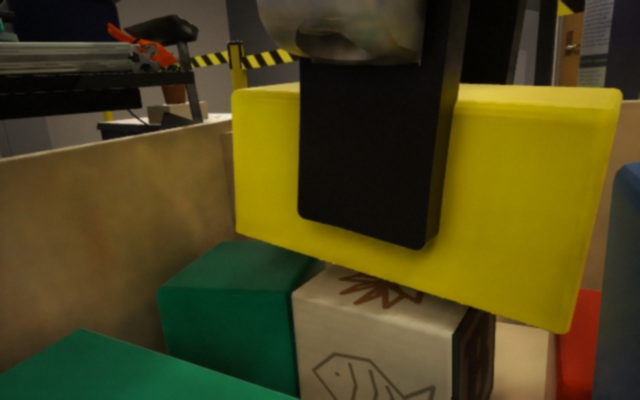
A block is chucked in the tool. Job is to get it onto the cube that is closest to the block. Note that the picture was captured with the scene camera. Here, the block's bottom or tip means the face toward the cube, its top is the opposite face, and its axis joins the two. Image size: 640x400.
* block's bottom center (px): (400, 243)
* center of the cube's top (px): (398, 275)
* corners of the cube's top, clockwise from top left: (287, 292), (365, 238), (500, 260), (453, 337)
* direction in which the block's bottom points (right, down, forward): [0.00, 0.95, 0.33]
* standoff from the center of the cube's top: 7 mm
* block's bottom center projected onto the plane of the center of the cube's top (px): (400, 275)
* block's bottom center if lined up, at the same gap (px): (398, 243)
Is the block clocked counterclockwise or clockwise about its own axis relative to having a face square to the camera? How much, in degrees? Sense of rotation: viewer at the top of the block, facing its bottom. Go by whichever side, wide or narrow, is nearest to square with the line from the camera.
23.1° clockwise
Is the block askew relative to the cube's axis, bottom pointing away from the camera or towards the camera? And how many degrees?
2.8° away
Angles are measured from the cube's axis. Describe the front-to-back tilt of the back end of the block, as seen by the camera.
Leaning toward the camera
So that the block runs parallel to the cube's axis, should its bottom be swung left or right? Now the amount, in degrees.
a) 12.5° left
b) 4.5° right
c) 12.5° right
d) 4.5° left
b
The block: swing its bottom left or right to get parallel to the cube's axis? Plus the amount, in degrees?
4.5° right
